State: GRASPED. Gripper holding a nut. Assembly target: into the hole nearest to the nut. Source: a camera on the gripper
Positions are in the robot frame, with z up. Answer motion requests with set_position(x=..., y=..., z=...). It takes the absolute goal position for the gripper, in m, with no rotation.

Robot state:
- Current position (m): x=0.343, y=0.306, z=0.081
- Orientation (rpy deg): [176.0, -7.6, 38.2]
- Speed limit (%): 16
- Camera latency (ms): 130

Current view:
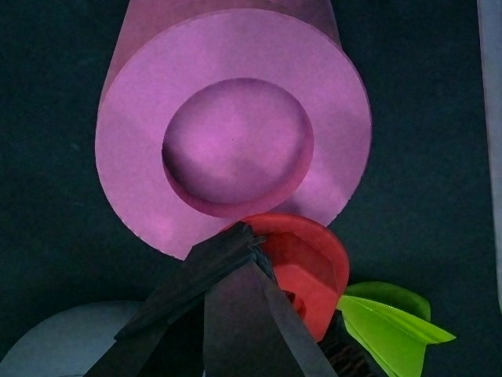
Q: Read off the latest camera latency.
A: 130 ms
